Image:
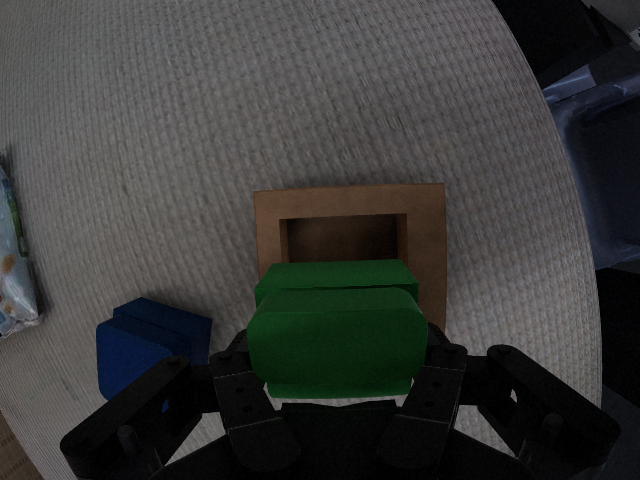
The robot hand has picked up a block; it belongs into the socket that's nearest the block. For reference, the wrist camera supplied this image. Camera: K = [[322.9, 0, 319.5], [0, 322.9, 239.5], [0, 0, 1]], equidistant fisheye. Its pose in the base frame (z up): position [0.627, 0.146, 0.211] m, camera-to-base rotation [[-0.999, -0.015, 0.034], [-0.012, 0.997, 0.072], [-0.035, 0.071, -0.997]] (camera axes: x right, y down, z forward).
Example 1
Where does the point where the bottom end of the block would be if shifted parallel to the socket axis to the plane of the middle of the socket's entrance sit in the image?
(337, 315)
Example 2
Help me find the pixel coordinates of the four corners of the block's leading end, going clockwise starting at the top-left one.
(271, 263), (400, 258), (396, 368), (282, 371)
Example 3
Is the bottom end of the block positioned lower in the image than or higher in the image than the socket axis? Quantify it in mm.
lower, 20 mm
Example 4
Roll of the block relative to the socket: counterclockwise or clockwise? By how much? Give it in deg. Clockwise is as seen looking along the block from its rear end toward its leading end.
clockwise, 1°
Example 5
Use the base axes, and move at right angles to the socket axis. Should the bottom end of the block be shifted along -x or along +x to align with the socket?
-x
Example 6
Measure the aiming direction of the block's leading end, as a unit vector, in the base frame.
[-0.01, -0.12, -0.99]
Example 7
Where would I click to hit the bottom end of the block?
(338, 320)
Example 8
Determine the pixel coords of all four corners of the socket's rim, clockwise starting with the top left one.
(279, 219), (406, 213), (408, 334), (287, 340)
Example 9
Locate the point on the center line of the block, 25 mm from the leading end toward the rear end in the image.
(338, 344)
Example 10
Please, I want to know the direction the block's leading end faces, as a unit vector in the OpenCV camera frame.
[0.05, -0.19, 0.98]
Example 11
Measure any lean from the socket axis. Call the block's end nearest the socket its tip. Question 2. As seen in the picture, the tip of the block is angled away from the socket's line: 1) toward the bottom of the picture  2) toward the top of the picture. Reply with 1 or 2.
2
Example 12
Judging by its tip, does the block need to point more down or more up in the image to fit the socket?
down
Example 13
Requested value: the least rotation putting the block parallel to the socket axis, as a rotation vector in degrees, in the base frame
[7, -1, 0]
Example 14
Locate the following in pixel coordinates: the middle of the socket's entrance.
(346, 279)
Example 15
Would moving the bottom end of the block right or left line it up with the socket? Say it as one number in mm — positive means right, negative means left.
4
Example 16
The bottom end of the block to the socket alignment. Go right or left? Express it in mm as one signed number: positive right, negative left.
4
